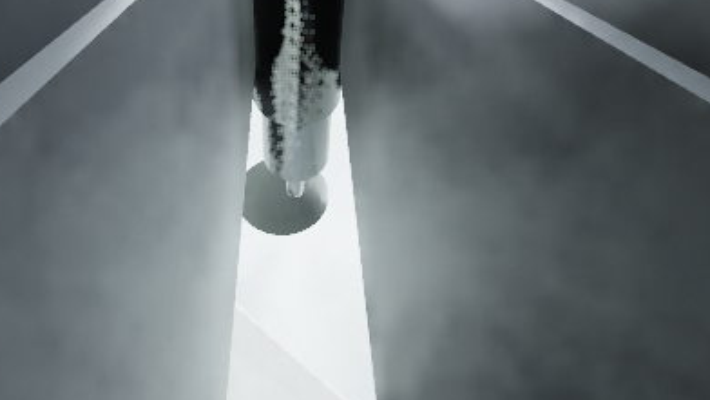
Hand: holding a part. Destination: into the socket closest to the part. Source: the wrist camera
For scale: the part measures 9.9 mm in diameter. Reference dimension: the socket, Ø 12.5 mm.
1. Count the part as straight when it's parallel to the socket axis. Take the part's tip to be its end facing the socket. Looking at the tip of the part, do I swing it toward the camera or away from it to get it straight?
Toward
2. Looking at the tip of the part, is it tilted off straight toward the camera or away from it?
Away
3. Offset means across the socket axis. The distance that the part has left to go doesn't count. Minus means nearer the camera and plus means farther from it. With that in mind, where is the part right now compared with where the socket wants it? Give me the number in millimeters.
-3 mm
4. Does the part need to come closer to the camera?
No.
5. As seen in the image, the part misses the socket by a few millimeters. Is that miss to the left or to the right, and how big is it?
To the right, 2 mm
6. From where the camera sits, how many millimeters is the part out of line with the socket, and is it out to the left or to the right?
2 mm, to the right
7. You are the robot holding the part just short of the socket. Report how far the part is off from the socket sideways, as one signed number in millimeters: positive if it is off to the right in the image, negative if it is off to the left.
+2 mm
